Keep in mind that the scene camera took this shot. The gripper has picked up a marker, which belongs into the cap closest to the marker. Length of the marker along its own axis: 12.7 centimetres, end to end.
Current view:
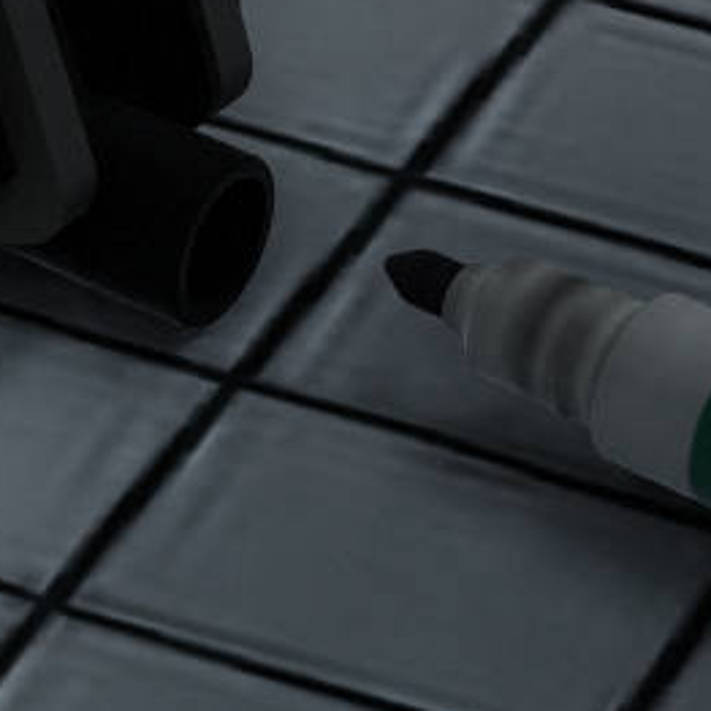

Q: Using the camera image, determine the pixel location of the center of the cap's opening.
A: (226, 244)
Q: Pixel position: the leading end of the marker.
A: (387, 262)
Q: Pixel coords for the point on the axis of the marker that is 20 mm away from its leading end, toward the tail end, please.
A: (581, 349)
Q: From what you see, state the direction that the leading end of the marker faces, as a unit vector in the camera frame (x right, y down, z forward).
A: [-0.77, -0.40, 0.50]
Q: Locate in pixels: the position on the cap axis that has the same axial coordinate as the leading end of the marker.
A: (360, 300)
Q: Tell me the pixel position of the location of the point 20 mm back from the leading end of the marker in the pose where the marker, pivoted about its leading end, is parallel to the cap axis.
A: (590, 346)
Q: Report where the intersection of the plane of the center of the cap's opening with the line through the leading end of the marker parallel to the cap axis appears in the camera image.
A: (253, 206)
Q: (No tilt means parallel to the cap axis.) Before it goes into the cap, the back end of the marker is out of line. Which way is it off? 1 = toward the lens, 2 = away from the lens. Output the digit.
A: 1
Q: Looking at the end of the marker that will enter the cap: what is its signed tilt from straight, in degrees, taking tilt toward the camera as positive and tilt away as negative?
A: -4°
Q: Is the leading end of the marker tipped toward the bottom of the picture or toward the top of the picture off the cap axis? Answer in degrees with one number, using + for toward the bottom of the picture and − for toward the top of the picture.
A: -1
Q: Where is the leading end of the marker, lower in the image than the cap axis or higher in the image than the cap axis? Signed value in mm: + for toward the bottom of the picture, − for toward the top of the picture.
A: -3.8
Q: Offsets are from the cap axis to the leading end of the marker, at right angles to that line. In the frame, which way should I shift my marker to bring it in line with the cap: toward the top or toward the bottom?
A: bottom
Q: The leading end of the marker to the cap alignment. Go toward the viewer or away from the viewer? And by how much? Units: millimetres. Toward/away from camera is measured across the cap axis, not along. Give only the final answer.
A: 2.1 mm toward
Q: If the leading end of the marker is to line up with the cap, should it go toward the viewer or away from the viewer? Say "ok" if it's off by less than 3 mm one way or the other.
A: ok
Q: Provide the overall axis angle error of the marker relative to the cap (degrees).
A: 4
